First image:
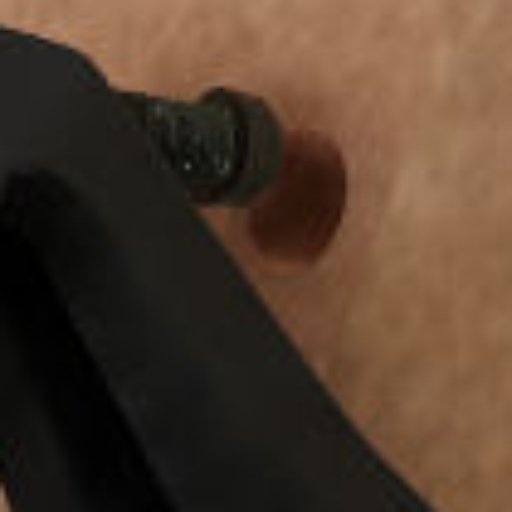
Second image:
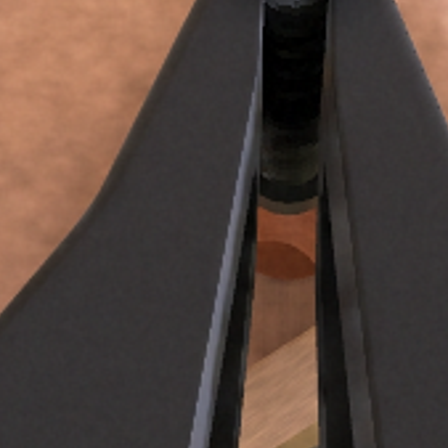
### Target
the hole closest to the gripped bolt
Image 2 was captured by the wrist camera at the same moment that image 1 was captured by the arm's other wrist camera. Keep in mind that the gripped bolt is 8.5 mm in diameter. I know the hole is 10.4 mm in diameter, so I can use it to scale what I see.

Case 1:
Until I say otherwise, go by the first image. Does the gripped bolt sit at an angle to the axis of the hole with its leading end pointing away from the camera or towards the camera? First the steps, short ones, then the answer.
If it were straight, the gripped bolt would be seen about 51° from end-on
It's seen about 54° from end-on
Its back end leans 54 - 51 = 3° away from the camera, so its leading end points towards the camera
Answer: towards
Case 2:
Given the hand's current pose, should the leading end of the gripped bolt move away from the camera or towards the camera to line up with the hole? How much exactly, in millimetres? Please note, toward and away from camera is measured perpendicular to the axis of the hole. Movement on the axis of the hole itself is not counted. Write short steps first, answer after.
The first image: leading end at (258, 154), hole at (296, 199)
The second image: leading end at (288, 179), hole at (286, 226)
Let g be the gap along the axis, d the offset away from the first image's camera, and s the offset downward in the first image
s ≈ -2.4 mm
In the first image it looks 3.4 mm out along the axis: 0.76 g + 0.65 d + 0.01 s = 3.4
In the second image it looks -0.9 mm across the axis (right is positive): -0.84 d - 0.55 s = -0.9
Solving: g = 2.2 mm, d = 2.6 mm
Answer: towards, 2.6 mm
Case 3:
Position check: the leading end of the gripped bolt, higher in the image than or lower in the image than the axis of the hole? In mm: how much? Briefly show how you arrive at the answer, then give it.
Leading end at (258, 154), hole at (296, 199)
Gap along the axis ≈ 2.2 mm
Pushed straight in, it lands at (281, 160)
Its miss has a component of 33.9 px up in the image
Scale that way ≈ 14.0 px/mm
Offset = 33.9 / 14.0 = 2.4 mm
Answer: higher, 2.4 mm
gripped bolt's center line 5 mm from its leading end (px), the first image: (200, 144)
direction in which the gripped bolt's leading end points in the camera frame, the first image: [0.83, 0.16, 0.53]
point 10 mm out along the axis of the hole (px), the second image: (298, 175)
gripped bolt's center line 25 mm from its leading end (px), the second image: (294, 29)
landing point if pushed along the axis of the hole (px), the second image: (285, 190)
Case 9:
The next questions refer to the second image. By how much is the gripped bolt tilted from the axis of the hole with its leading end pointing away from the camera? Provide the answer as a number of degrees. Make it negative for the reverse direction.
2
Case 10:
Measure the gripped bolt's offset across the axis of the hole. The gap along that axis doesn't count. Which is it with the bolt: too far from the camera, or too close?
Too far from the camera, 3.5 mm.
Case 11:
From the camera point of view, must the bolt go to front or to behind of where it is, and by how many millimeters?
To front, 3.5 mm
